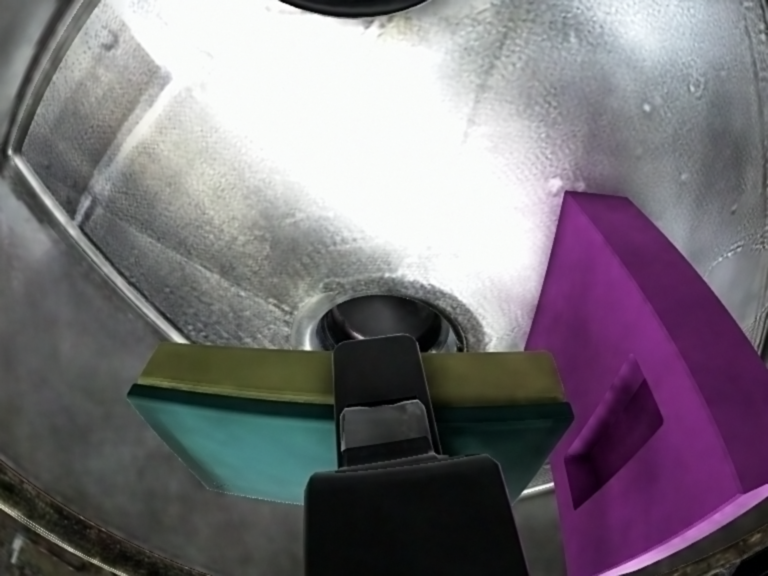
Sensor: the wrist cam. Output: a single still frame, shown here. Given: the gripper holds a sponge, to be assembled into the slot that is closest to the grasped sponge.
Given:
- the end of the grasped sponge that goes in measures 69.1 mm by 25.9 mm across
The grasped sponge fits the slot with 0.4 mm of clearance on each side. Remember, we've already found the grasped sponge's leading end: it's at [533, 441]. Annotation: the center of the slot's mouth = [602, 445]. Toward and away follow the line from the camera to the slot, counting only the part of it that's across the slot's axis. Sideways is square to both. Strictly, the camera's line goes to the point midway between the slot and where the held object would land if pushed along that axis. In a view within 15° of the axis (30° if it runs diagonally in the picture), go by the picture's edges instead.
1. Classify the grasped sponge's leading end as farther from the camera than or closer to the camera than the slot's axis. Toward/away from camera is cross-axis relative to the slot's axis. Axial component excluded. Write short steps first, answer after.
Leading end at [533, 441], slot at [602, 445]
Gap along the axis ≈ 25.3 mm
Pushed straight in, it lands at [597, 434]
Its miss has a component of 4.4 px farther from the camera
Scale that way ≈ 1.3 px/mm
Offset = 4.4 / 1.3 = 3.4 mm
So: farther

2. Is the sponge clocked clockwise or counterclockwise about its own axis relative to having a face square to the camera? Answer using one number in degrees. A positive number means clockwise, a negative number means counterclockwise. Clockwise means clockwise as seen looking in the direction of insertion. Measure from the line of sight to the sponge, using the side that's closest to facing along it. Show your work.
Across its leading end, its midline runs from [526, 410] to [539, 474]
Square to the camera, that would run from [531, 404] to [533, 477]
So it's rolled about 28° counterclockwise
So: -28

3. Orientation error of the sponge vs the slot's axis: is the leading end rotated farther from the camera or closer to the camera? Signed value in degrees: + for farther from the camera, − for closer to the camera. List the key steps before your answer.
If it were straight, the sponge would be seen about 72° from end-on
It's seen about 71° from end-on
Its rear end leans 72 - 71 = 1° closer to the camera, so its leading end points farther from the camera
So: 1

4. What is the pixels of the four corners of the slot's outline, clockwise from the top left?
[631, 349], [664, 422], [574, 512], [563, 457]

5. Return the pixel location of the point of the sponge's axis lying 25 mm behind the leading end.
[461, 445]

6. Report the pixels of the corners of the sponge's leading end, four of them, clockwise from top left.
[553, 346], [577, 419], [513, 509], [506, 454]

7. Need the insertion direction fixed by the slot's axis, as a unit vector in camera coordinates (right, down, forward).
[1.00, 0.01, -0.08]

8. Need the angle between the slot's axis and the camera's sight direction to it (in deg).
61

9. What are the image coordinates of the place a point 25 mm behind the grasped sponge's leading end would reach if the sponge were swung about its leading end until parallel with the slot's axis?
[461, 444]

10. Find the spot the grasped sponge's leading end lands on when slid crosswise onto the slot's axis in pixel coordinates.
[536, 452]

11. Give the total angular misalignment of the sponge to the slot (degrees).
1
